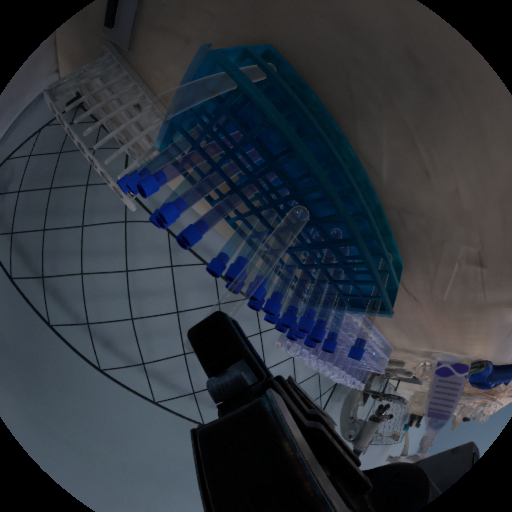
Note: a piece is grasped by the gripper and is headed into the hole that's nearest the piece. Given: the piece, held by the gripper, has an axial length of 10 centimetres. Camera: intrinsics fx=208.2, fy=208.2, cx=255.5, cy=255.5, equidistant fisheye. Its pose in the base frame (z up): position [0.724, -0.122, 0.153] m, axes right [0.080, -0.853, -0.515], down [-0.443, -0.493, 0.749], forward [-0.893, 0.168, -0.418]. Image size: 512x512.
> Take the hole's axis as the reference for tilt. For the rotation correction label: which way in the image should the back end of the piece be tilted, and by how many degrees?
Right, 5°
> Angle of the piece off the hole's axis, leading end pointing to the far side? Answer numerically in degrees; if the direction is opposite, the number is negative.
-10
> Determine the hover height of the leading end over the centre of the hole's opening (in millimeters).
5.9
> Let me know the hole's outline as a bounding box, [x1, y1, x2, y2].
[298, 189, 338, 220]
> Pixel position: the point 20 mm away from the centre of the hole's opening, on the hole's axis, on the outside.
(306, 228)
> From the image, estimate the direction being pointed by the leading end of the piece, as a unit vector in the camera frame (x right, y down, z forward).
[0.61, -0.76, 0.24]
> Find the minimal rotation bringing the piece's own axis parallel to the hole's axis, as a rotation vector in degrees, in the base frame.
[6, 10, 0]
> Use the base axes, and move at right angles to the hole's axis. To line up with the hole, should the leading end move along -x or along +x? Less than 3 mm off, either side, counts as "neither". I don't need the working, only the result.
neither
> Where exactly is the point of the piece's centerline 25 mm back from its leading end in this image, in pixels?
(280, 239)
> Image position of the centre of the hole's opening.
(318, 206)
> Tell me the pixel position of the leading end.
(304, 208)
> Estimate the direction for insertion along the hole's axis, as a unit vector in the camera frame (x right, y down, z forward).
[0.51, -0.75, 0.42]
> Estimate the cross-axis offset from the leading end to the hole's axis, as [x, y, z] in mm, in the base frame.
[1.8, -6.7, 0.0]
